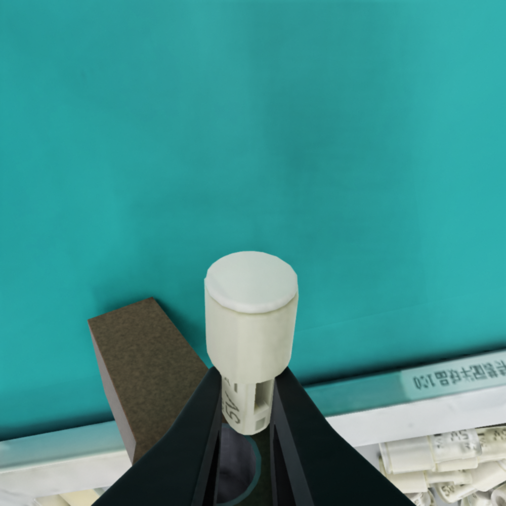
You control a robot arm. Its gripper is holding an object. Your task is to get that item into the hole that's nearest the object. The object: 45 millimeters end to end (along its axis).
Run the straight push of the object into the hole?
No. Shift the object 8 mm left and 1 mm to the near side. Then push it straight in.
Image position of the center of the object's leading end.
(245, 411)
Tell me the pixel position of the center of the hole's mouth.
(215, 462)
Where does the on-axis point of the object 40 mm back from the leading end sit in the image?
(251, 292)
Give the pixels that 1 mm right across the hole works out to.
3.5
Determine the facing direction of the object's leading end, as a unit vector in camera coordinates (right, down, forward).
[-0.04, 0.83, 0.56]
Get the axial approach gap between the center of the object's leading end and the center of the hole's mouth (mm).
22 mm
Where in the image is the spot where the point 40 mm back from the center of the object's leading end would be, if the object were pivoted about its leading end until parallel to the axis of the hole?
(250, 292)
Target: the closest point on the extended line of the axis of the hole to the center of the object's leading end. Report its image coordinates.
(214, 416)
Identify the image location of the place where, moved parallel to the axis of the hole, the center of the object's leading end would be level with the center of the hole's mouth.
(243, 458)
